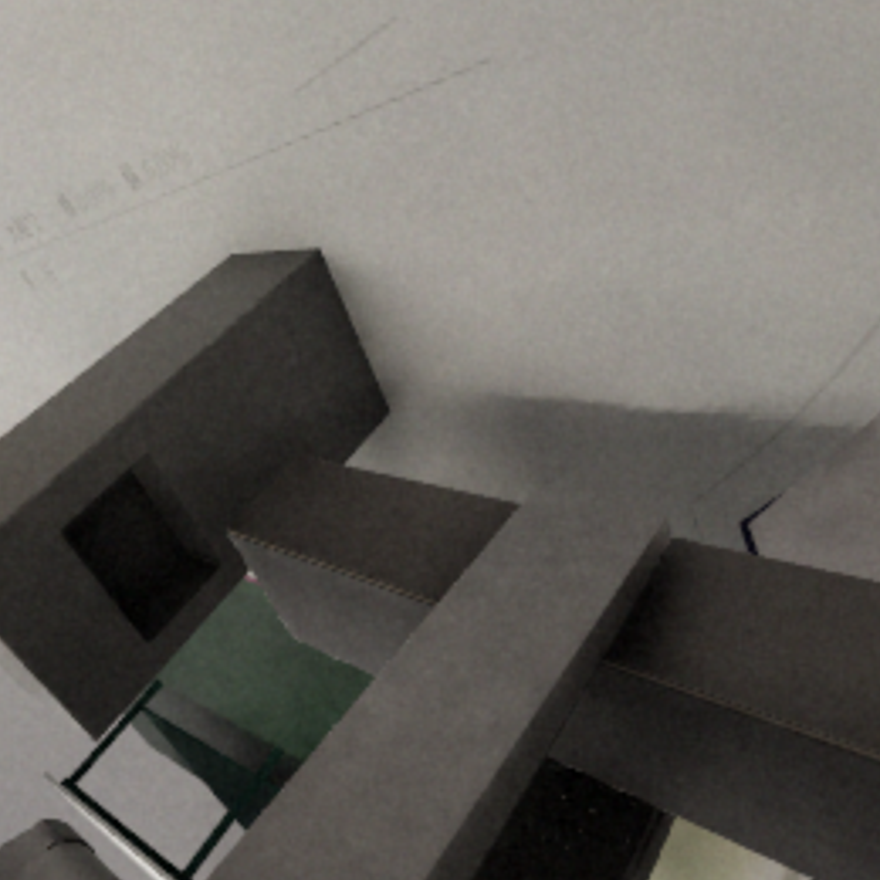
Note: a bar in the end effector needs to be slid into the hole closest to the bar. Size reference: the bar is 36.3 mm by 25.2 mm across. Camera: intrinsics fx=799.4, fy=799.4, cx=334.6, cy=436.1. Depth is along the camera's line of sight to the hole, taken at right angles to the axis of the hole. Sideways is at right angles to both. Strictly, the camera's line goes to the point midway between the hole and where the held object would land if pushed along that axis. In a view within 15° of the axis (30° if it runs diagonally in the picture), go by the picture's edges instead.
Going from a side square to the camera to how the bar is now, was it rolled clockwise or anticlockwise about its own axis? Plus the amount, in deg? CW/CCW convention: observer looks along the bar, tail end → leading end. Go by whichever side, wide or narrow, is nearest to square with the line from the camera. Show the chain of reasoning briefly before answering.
Across its leading end, its midline runs from (258, 587) to (328, 510)
Square to the camera, that would run from (276, 601) to (312, 495)
So it's rolled about 32° clockwise
Answer: Clockwise, 32 deg
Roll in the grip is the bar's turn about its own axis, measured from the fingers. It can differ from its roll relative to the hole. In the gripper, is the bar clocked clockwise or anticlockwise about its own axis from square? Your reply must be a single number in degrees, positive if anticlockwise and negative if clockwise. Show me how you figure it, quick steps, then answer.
Across its leading end, its midline runs from (258, 587) to (328, 510)
Square in the fingers, that would run from (258, 586) to (329, 511)
So it's rolled about 1° anticlockwise
Answer: 1
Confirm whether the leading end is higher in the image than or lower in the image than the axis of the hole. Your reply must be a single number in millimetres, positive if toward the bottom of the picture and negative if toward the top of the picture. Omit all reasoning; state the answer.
-10.9
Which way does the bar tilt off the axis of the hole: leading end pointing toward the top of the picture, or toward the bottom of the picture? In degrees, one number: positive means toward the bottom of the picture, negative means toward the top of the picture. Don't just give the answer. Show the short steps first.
Leading end at (294, 547)
50 mm back along its center line: (474, 609)
If it were straight, that would be at (480, 604)
The difference has a component of 6.6 px toward the bottom of the picture
At about 5.48 px/mm, that's 6.6 / 5.48 = 1.2 mm
Its tail end leans asin(1.2 / 50) = 1° that way, so its leading end points toward the top of the picture
Answer: -1
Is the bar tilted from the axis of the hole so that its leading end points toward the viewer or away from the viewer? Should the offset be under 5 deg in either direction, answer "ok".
ok
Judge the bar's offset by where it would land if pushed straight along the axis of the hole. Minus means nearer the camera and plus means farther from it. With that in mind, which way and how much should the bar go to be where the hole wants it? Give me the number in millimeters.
-21.7 mm
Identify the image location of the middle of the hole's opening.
(148, 549)
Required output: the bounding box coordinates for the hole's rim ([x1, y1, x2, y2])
[58, 450, 222, 645]
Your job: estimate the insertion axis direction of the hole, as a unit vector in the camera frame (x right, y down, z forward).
[-0.72, -0.11, 0.68]
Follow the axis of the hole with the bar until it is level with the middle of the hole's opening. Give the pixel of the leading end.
(232, 528)
